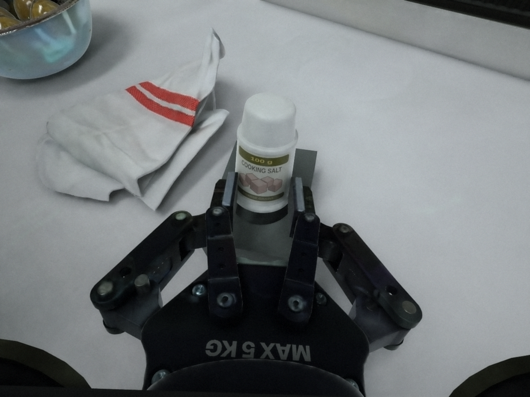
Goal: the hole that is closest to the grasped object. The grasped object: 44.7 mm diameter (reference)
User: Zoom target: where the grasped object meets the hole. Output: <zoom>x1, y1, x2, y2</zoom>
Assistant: <zoom>170, 80, 350, 260</zoom>
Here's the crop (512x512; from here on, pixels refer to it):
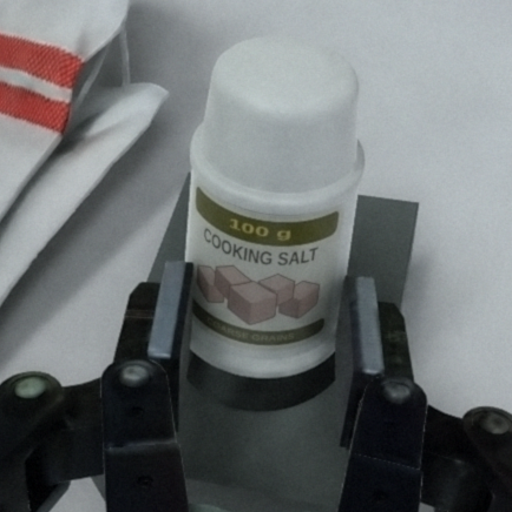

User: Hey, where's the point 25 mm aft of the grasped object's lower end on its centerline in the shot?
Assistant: (268, 240)

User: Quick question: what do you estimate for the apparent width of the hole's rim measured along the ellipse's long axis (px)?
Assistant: 183

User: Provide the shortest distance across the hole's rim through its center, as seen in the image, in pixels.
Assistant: 151

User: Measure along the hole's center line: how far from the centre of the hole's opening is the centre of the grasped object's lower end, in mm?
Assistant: 8.6 mm

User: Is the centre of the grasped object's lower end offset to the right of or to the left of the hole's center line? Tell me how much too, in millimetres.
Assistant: 0.3 mm left

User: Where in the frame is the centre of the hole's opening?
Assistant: (263, 330)

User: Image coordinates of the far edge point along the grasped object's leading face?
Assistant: (252, 256)

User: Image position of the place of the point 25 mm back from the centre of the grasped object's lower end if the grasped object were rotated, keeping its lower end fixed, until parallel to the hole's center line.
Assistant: (254, 253)

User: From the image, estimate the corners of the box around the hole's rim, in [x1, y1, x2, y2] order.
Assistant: [172, 259, 355, 411]

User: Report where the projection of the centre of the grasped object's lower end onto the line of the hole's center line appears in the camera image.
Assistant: (261, 312)

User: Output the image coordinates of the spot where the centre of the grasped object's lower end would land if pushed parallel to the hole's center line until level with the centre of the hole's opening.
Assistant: (262, 332)

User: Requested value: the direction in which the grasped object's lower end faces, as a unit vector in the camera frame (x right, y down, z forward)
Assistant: [-0.08, 0.68, 0.73]

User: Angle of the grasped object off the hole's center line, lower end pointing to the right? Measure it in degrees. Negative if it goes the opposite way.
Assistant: -9

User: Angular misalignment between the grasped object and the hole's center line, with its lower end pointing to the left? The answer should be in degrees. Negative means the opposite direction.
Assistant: 9

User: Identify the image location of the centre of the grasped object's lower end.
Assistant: (260, 314)

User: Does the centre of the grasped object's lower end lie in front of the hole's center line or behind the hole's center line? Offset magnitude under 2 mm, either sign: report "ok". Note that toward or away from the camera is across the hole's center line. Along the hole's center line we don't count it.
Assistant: ok

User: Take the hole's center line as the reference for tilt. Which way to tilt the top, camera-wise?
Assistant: Toward the camera.

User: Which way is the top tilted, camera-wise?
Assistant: Away from the camera.

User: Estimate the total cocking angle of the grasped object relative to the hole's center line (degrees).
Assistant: 13

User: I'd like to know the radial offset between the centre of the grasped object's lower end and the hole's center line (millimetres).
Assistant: 0.5
